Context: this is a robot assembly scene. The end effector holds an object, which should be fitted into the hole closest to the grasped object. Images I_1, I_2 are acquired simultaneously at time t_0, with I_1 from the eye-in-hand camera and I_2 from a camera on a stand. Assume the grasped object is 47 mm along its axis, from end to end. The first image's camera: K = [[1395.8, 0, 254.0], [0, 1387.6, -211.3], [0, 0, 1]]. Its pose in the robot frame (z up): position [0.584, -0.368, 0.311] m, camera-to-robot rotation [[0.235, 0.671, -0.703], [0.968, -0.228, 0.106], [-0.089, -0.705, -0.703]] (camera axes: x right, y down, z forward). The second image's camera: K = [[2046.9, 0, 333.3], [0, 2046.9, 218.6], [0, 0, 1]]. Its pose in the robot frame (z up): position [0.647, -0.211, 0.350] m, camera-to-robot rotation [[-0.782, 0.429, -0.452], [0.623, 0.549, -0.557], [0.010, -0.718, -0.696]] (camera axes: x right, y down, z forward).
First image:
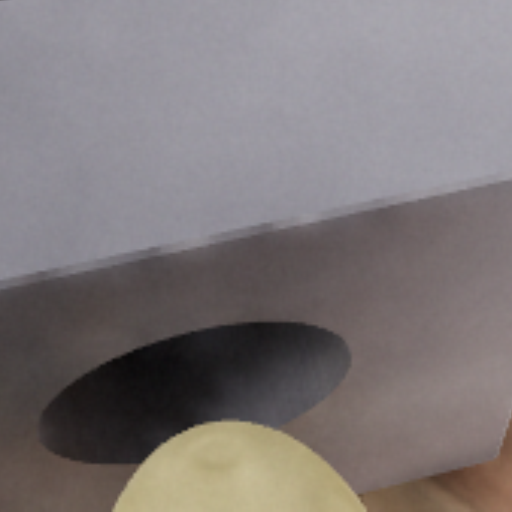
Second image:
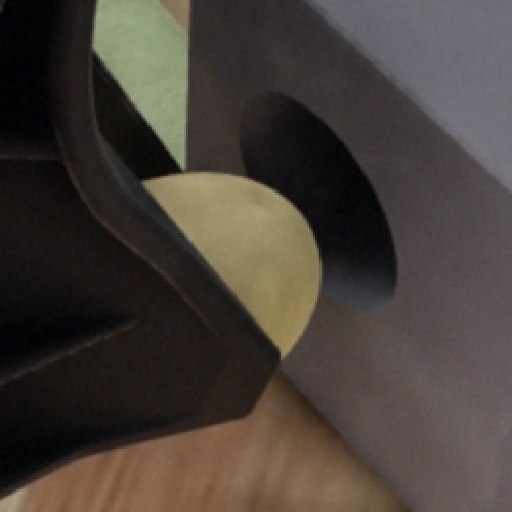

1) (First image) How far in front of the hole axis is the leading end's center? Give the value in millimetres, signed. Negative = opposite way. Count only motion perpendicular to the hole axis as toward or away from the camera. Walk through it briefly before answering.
The first image: leading end at (204,433), hole at (197,397)
The second image: leading end at (300,230), hole at (315,202)
Let g be the gap along the axis, d the offset away from the first image's camera, and s the offset to the right in the first image
s ≈ 0.0 mm
In the first image it looks 3.8 mm out along the axis: 0.92 g + 0.38 d = 3.8
In the second image it looks 2.4 mm across the axis (down is positive): 0.61 d + 0.79 s = 2.4
Solving: g = 2.5 mm, d = 3.9 mm
=> -3.9

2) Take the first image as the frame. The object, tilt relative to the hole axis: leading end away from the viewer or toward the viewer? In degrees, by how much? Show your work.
If it were straight, the object would be seen about 69° from end-on
It's seen about 66° from end-on
Its back end leans 69 - 66 = 3° toward the viewer, so its leading end points away from the viewer
=> Away, 3°

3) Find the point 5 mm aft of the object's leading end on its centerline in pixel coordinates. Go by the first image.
(214,476)

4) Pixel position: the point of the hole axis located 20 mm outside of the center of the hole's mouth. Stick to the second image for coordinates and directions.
(199,265)

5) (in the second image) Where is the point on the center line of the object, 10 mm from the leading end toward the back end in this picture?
(244,259)

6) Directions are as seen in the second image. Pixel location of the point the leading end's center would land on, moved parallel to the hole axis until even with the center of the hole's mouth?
(314,222)

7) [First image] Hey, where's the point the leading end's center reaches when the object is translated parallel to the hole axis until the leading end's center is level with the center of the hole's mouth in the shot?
(200,411)
